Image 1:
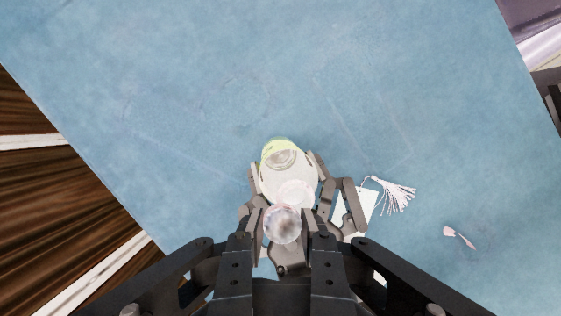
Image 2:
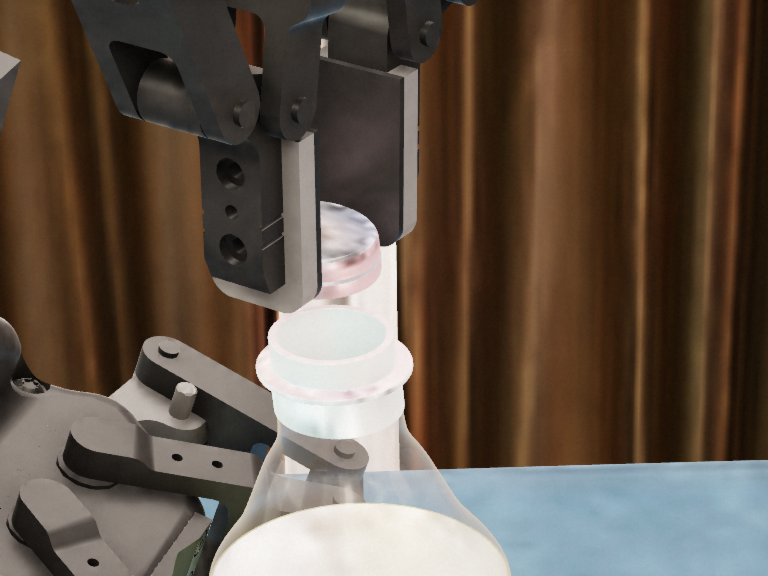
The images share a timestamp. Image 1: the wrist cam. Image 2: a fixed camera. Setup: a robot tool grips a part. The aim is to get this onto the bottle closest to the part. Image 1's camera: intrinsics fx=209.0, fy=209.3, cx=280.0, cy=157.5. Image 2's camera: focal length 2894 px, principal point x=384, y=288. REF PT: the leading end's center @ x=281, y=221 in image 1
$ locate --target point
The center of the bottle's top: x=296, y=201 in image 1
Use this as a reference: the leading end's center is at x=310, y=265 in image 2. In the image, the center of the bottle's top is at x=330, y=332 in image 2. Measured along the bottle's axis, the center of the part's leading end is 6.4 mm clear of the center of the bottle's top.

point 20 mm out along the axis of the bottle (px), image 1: x=299, y=212
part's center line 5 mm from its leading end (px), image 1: x=281, y=223
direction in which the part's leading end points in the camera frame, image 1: [0.01, -0.08, 1.00]
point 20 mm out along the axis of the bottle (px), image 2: x=328, y=241
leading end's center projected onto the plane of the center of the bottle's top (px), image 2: x=311, y=293
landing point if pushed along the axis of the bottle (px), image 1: x=281, y=217
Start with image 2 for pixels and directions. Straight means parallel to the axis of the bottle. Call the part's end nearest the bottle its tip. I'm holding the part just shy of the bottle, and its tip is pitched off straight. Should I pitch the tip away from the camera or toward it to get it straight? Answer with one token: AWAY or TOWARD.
TOWARD
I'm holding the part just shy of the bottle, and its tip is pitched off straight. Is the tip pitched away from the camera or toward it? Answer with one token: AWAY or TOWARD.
AWAY
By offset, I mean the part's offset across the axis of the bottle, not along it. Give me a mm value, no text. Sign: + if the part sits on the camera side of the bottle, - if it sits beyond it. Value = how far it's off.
-16.8
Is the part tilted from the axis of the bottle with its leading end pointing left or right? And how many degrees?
left, 4 deg
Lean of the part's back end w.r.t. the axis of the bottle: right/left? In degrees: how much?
right, 4 deg
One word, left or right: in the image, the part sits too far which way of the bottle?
left
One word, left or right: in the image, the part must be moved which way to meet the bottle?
right
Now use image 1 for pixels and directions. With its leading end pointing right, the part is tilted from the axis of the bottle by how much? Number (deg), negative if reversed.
1
